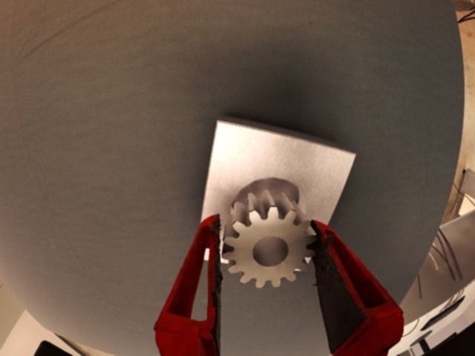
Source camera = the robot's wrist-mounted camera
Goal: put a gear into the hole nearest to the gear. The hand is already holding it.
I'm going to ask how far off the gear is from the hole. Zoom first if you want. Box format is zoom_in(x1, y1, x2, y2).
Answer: zoom_in(190, 150, 340, 300)
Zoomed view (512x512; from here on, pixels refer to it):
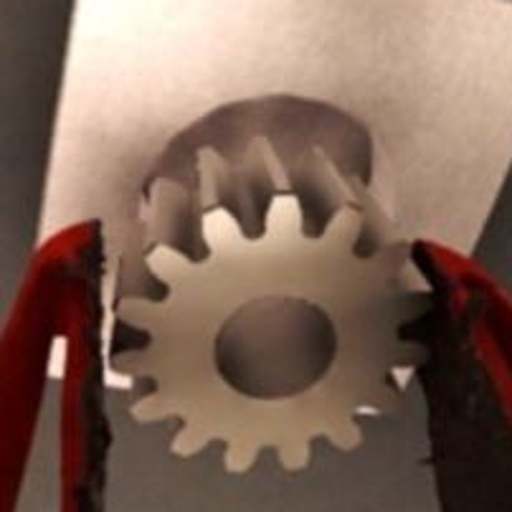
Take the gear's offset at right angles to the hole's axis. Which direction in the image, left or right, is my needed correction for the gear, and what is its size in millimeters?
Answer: Right, 4.2 mm
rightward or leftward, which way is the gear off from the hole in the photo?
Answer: leftward
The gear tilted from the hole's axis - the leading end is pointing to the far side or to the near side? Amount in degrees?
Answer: Far side, 11°
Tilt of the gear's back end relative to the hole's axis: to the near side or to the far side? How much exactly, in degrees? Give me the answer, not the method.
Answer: Near side, 11°
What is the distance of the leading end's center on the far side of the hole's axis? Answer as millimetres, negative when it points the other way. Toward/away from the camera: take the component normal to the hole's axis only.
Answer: 0.2
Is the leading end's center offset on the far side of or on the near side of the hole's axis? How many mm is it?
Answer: Far side, 0.2 mm
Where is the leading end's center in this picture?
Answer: [255, 265]
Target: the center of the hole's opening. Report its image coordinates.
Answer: [270, 215]
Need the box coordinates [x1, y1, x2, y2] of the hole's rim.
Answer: [139, 93, 395, 315]
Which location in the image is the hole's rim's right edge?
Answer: [395, 183]
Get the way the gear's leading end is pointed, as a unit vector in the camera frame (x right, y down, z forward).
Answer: [0.02, -0.20, 0.98]
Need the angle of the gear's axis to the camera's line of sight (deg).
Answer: 26°
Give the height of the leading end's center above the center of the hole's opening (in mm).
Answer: 12.9 mm
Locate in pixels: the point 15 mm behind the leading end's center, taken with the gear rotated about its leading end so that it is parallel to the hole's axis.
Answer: [267, 326]
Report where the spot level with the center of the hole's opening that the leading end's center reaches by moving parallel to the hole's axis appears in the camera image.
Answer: [246, 221]
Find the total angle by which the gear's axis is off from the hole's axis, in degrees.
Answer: 11°
